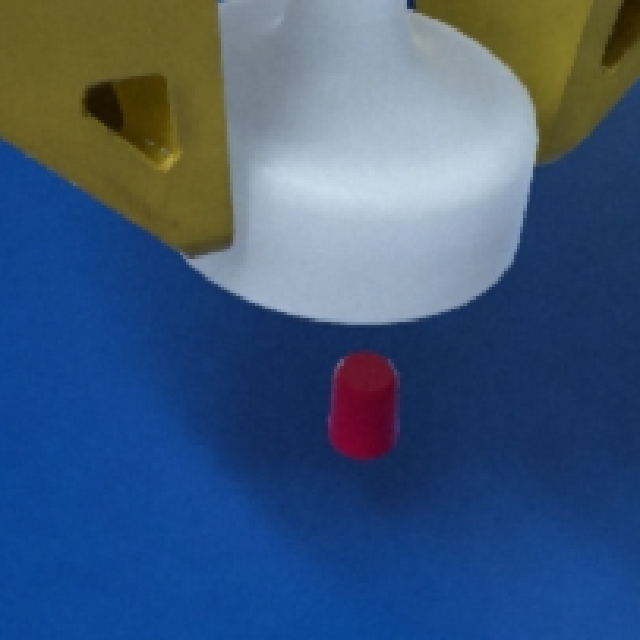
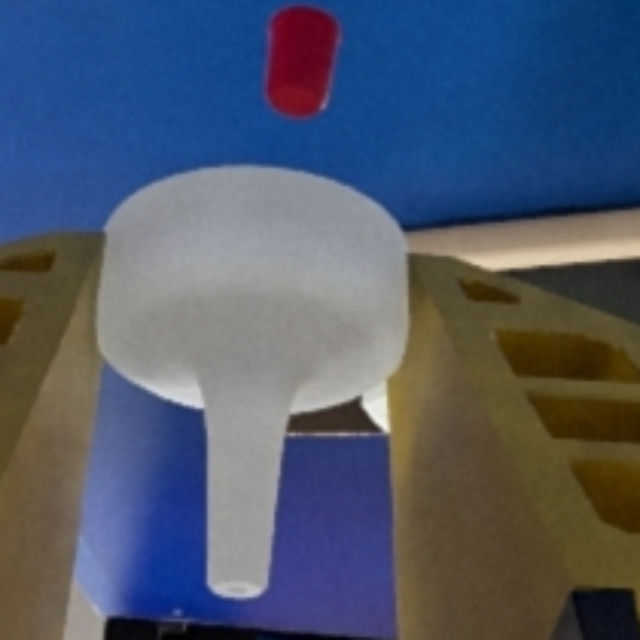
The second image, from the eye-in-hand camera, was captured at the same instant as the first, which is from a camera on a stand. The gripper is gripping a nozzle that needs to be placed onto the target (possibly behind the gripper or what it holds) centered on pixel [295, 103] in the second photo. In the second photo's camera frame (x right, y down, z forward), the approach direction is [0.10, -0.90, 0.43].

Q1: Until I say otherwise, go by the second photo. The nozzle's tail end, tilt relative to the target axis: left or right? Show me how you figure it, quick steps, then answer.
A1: Leading end at [255, 256]
30 mm back along its center line: [240, 527]
If it were straight, that would be at [219, 534]
The difference has a component of 20.3 px right
At about 10.62 px/mm, that's 20.3 / 10.62 = 1.9 mm
Its tail end leans asin(1.9 / 30) = 4° that way, so its leading end points left
Answer: Right

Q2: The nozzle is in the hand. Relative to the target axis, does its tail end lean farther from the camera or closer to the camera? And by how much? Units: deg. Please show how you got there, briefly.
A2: If it were straight, the nozzle would be seen about 63° from end-on
It's seen about 58° from end-on
Its tail end leans 63 - 58 = 5° closer to the camera, so its leading end points farther from the camera
Answer: 5° closer

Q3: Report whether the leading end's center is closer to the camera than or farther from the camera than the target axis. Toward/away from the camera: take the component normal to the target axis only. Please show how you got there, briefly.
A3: The second photo: leading end at [255, 256], target at [295, 103]
The first photo: leading end at [343, 208], target at [367, 371]
Let g be the gap along the axis, d the offset away from the second photo's camera, and s the offset to the right in the second photo
s ≈ -2.3 mm
In the second photo it looks 16.2 mm out along the axis: 0.83 g + 0.56 d + 0.01 s = 16.2
In the first photo it looks 14.1 mm out along the axis: 0.67 g - 0.59 d + 0.44 s = 14.1
Solving: g = 20.9 mm, d = -1.9 mm
Answer: Closer

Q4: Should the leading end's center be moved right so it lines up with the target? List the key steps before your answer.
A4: Leading end at [255, 256], target at [295, 103]
Gap along the axis ≈ 20.8 mm
Pushed straight on, it lands at [276, 91]
Its miss has a component of 20.3 px left
Scale that way ≈ 8.9 px/mm
Offset = 20.3 / 8.9 = 2.3 mm
Answer: Yes
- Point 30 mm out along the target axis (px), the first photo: [381, 119]
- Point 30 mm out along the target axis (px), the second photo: [266, 345]
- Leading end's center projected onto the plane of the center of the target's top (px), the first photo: [340, 368]
